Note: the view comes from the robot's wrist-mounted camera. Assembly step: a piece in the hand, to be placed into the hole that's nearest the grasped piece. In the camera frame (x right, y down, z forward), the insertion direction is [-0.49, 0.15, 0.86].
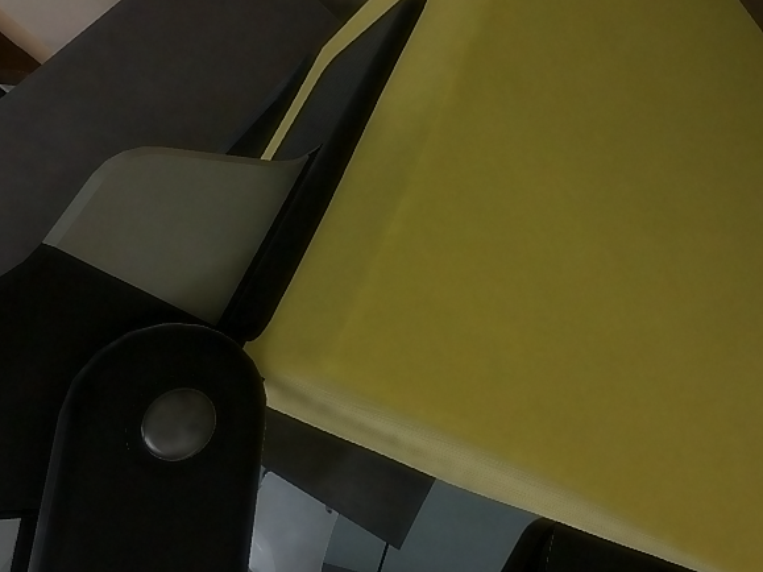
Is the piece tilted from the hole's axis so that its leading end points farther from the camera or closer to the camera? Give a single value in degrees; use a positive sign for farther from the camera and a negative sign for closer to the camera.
-5

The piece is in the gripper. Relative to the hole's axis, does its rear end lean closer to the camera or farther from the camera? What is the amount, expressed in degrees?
5° farther

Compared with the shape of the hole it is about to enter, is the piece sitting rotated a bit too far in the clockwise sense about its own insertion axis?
No

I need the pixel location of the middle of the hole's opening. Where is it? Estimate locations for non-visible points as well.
(336, 242)

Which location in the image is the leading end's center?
(385, 266)

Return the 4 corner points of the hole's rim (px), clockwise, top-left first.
(308, 50), (494, 223), (365, 446), (106, 270)

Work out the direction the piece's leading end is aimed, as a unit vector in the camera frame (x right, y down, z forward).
[-0.56, 0.15, 0.81]

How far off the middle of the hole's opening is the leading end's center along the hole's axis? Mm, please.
20.1 mm

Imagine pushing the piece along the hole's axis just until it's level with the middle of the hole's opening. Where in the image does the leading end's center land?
(346, 276)

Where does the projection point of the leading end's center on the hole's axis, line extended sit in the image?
(373, 227)
